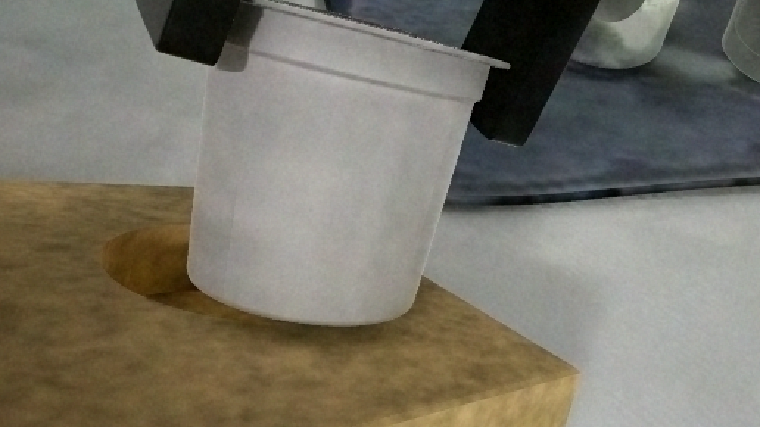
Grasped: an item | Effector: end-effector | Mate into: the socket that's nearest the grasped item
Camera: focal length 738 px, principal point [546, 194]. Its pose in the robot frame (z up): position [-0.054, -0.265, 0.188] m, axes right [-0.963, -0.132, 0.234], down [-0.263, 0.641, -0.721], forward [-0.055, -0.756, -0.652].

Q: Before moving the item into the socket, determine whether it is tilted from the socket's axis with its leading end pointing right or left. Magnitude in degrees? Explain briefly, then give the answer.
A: Leading end at [304, 285]
30 mm back along its center line: [340, 114]
If it were straight, that would be at [343, 115]
The difference has a component of 3.2 px left
At about 6.35 px/mm, that's 3.2 / 6.35 = 0.5 mm
Its back end leans asin(0.5 / 30) = 1° that way, so its leading end points right
Answer: 1° right
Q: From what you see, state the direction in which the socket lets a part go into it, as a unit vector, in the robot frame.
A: [0.00, 0.51, -0.86]
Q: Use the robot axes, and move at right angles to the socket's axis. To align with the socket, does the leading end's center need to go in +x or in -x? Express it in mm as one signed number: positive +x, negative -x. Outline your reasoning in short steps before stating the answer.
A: Move right ≈ -10.1 mm, along [-0.96, -0.23, -0.14]
Move away from the camera ≈ 8.2 mm, along [0.27, -0.83, -0.49]
x: -10.1 × -0.96 + 8.2 × 0.27 = 11.9 mm
Answer: 11.9
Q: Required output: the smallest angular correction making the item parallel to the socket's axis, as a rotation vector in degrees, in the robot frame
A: [-2, -1, -1]
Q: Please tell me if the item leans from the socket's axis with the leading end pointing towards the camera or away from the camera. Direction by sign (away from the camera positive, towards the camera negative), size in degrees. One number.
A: -3
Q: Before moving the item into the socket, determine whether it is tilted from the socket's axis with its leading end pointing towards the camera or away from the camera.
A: towards
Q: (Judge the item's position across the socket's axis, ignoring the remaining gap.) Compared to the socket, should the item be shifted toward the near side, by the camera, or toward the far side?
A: Toward the far side, 8.2 mm.
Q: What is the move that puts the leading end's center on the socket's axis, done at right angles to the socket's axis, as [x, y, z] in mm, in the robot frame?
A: [12.0, -4.5, -2.6]
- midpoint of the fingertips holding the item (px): [343, 94]
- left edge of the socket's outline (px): [104, 244]
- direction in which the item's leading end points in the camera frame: [-0.24, 0.96, 0.14]
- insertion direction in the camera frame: [-0.27, 0.95, 0.18]
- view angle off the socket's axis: 70°
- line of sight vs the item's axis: 71°
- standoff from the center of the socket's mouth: 1.6 mm
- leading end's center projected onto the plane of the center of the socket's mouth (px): [302, 294]
